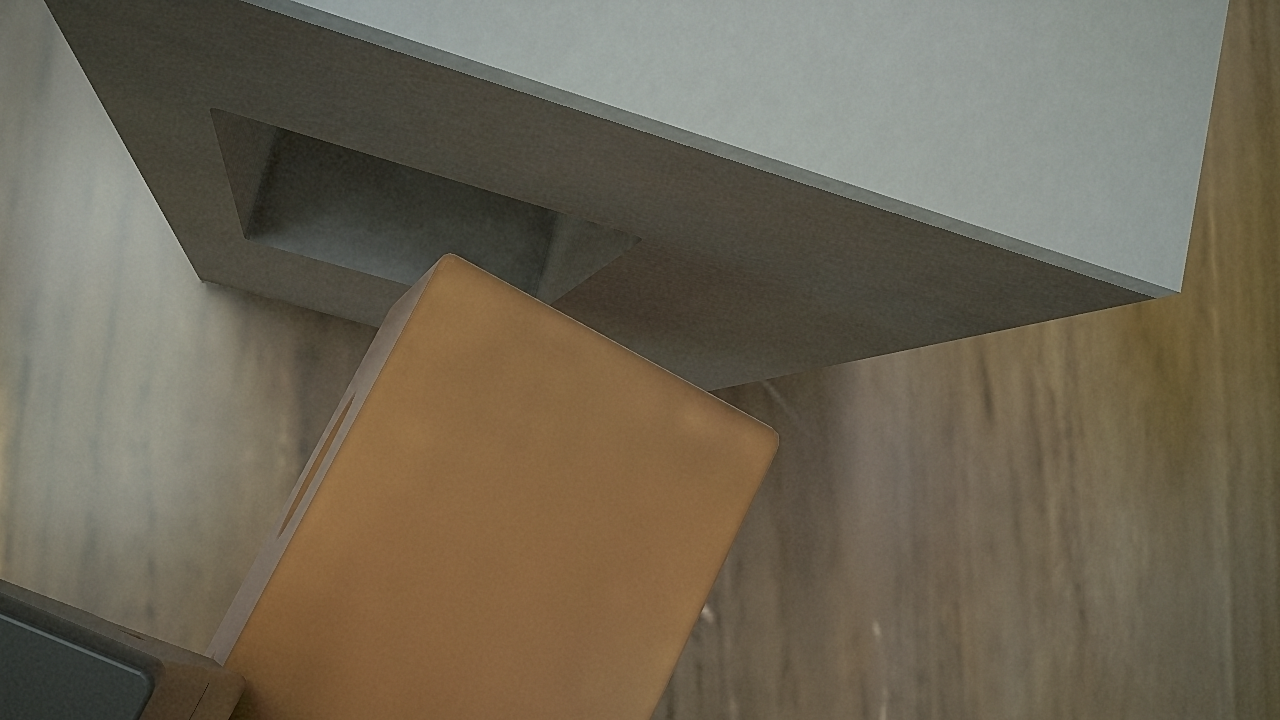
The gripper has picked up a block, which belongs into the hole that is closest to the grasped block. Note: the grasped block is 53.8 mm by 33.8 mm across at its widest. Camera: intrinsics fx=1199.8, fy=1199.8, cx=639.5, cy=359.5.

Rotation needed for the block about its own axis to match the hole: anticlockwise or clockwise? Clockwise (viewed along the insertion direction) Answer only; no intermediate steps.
anticlockwise

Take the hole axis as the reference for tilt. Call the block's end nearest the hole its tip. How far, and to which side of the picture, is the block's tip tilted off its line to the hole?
13° to the right

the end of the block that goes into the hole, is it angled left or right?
right

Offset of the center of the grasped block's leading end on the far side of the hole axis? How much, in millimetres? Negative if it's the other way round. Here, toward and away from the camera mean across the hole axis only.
-3

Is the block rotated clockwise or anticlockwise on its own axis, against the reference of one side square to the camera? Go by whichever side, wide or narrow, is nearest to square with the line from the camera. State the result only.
clockwise

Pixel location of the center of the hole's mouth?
(408, 238)

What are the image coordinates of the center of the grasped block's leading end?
(557, 355)

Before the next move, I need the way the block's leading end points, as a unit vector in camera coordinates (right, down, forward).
[0.44, -0.88, 0.16]

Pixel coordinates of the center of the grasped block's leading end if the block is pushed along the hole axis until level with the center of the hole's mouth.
(577, 277)
